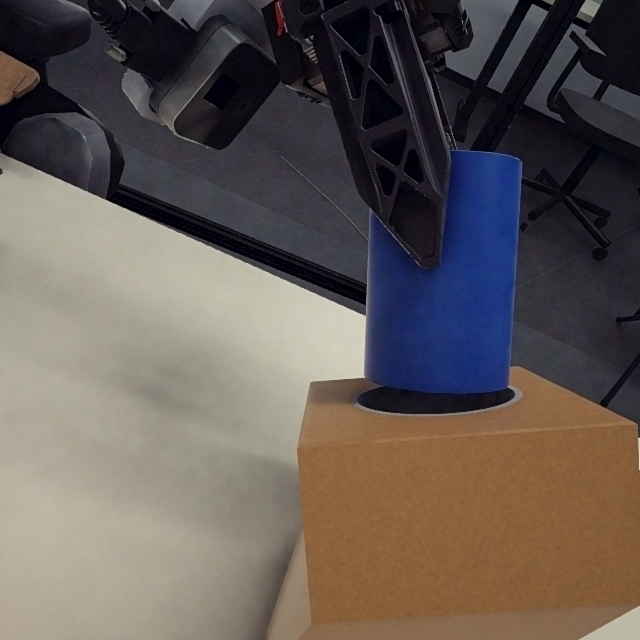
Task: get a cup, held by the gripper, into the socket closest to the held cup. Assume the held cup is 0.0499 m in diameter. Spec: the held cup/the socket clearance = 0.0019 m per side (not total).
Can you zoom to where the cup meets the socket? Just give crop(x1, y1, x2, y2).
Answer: crop(300, 220, 590, 510)
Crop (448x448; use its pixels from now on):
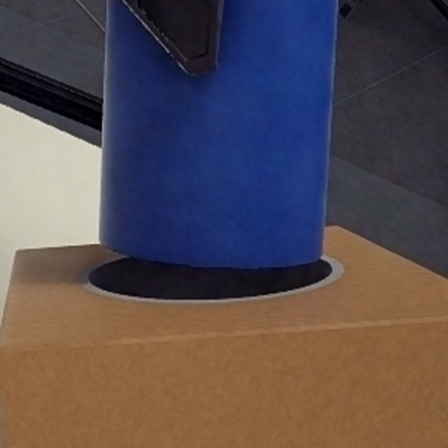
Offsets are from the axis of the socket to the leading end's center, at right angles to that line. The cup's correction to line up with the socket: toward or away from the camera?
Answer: Toward
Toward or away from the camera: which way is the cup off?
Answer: Away from the camera
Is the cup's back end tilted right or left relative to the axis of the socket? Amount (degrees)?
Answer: Right, 6°
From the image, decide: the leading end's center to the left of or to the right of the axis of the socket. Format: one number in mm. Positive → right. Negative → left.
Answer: 0.6
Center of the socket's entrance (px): [207, 270]
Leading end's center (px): [207, 245]
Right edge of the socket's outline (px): [331, 265]
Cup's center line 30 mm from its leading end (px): [214, 113]
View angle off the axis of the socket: 78°
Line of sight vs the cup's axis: 79°
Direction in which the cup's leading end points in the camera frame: [-0.03, 1.00, 0.09]
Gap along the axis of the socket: 5.1 mm
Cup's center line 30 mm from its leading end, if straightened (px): [199, 114]
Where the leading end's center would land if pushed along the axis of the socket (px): [209, 267]
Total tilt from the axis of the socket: 6°
